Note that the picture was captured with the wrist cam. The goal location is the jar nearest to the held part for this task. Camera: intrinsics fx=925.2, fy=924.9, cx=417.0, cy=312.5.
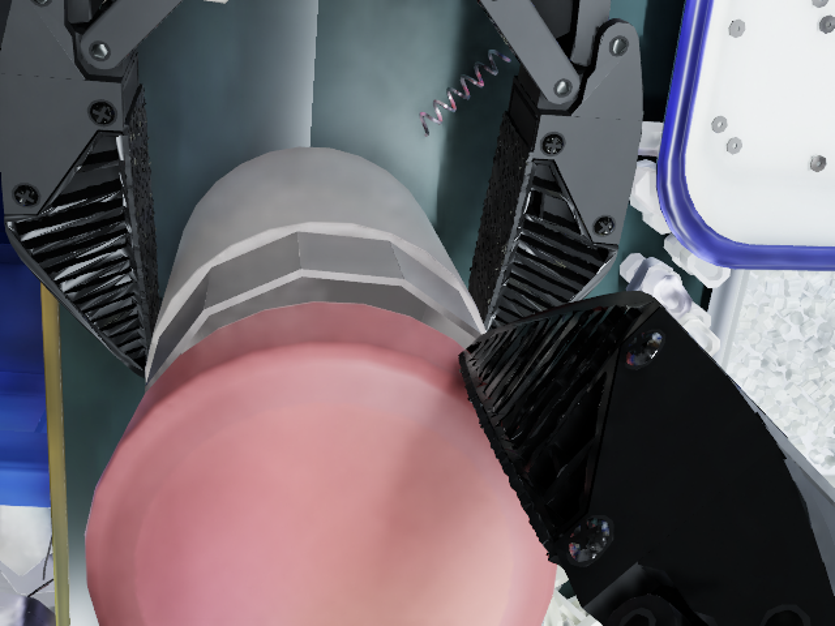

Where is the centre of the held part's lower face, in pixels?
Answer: [328, 496]

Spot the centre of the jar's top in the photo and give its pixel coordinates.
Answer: [330, 444]

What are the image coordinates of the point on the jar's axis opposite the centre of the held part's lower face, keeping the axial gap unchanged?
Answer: [331, 458]

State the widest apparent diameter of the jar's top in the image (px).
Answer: 371

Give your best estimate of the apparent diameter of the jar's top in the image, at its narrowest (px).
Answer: 320

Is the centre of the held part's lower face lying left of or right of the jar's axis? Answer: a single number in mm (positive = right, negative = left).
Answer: -1

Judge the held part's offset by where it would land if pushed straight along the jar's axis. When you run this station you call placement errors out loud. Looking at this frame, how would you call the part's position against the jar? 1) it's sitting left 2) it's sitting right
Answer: 1

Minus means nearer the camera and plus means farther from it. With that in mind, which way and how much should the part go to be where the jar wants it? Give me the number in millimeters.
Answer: -8 mm

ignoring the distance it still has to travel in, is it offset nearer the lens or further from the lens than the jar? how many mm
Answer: further from the lens, 8 mm

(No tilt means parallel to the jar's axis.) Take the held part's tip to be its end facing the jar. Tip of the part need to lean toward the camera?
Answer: Yes

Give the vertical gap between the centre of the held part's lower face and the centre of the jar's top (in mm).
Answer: 5

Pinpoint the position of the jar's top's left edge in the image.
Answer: [140, 465]

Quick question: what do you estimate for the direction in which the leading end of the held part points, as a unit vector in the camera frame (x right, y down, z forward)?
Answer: [-0.08, -0.30, 0.95]

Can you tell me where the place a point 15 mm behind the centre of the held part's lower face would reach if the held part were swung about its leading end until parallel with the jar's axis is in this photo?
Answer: [333, 543]

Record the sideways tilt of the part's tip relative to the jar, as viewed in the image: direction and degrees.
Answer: Right, 3°

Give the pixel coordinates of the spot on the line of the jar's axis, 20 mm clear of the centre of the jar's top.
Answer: [336, 502]

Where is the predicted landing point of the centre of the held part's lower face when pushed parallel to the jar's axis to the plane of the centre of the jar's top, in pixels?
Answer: [327, 481]
